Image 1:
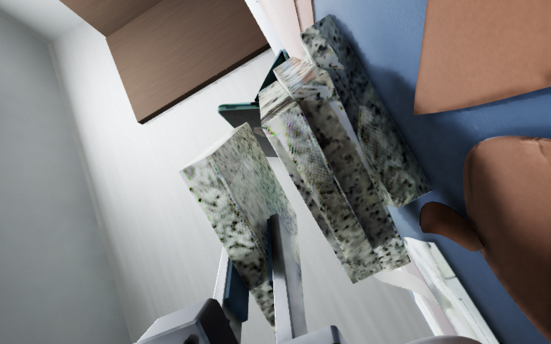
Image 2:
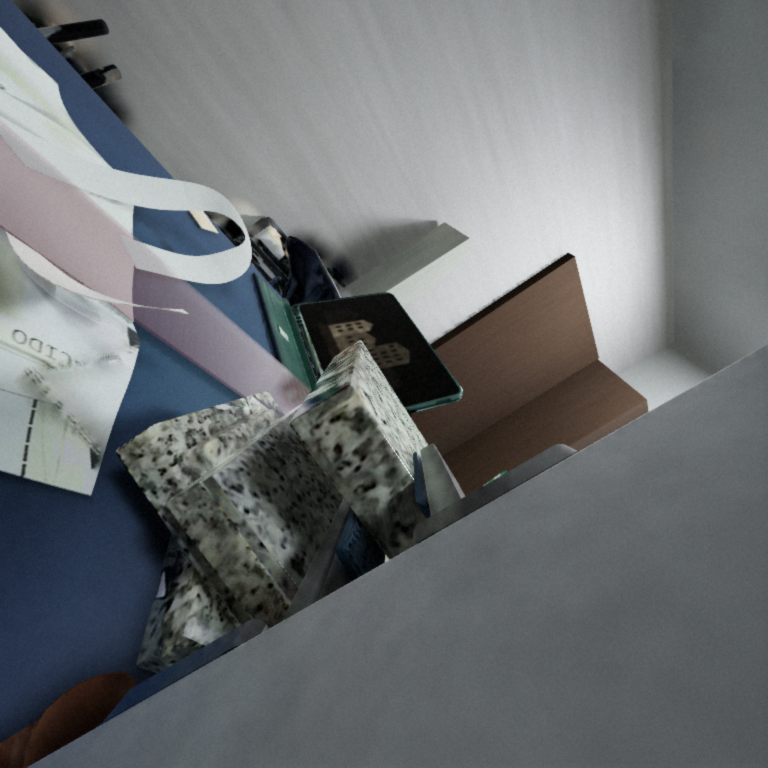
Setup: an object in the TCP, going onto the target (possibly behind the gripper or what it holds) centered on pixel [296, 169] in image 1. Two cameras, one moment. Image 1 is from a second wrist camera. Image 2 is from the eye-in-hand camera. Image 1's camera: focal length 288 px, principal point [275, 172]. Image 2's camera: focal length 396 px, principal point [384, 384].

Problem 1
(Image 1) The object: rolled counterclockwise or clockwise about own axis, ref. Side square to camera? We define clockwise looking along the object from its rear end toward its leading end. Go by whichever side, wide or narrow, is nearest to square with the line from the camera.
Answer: clockwise

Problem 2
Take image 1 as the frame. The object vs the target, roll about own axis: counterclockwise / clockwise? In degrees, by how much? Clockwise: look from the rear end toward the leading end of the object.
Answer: counterclockwise, 6°

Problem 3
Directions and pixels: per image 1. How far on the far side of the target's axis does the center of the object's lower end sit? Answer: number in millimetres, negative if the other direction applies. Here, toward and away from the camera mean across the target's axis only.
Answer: +1.1

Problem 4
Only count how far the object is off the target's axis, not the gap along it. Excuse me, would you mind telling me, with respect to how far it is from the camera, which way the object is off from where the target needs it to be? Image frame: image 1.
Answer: Too far from the camera

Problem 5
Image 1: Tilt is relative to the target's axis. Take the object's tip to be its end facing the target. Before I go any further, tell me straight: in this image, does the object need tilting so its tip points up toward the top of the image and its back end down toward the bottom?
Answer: Yes

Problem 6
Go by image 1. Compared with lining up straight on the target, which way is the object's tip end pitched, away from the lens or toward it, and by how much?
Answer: Toward the lens, 2°

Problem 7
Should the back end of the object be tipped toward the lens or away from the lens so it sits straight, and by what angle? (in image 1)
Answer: Toward the lens, 2°
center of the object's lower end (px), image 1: [269, 198]
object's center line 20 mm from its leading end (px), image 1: [247, 208]
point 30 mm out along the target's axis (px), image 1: [262, 187]
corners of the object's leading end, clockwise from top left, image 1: [209, 156], [247, 120], [297, 217], [306, 323]
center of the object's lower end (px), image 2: [384, 473]
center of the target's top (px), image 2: [347, 516]
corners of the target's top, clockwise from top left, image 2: [211, 474], [312, 396], [410, 535], [414, 745]
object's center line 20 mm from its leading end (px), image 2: [419, 452]
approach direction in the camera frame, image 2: [-0.83, 0.55, 0.13]
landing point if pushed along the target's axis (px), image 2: [336, 503]
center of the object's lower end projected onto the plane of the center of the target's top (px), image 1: [302, 181]

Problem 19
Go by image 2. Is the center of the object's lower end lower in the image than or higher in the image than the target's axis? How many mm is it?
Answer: higher, 8.2 mm

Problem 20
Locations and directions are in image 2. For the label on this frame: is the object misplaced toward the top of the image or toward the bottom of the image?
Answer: Top
